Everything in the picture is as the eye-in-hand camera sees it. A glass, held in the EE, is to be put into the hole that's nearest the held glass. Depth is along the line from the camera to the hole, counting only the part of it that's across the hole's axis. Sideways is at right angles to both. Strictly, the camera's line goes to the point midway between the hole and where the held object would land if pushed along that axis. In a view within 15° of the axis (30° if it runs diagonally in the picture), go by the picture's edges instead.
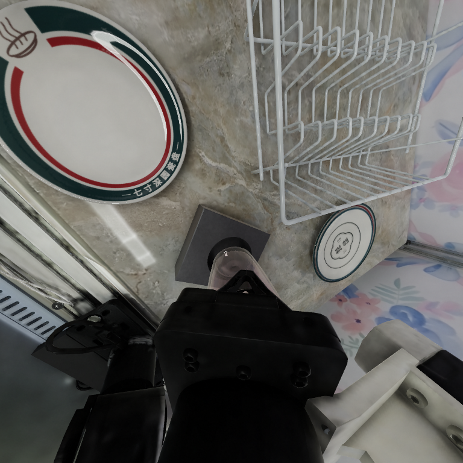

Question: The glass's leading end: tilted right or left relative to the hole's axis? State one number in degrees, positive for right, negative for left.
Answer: 16
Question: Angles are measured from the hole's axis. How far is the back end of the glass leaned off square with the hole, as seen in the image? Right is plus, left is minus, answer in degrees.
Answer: -16°
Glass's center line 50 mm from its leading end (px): (238, 287)
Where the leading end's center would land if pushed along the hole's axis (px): (231, 261)
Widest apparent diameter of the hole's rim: 47 px
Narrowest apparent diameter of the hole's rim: 39 px
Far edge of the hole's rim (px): (241, 273)
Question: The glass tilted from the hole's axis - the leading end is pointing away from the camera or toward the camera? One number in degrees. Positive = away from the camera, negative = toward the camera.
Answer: 0
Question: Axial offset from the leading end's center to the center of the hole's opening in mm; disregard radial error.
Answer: Unclear at this size: about 0 to 21 mm. A closer look would settle it.
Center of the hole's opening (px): (230, 259)
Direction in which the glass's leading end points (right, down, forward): [-0.12, -0.44, 0.89]
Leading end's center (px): (233, 263)
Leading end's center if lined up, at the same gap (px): (232, 261)
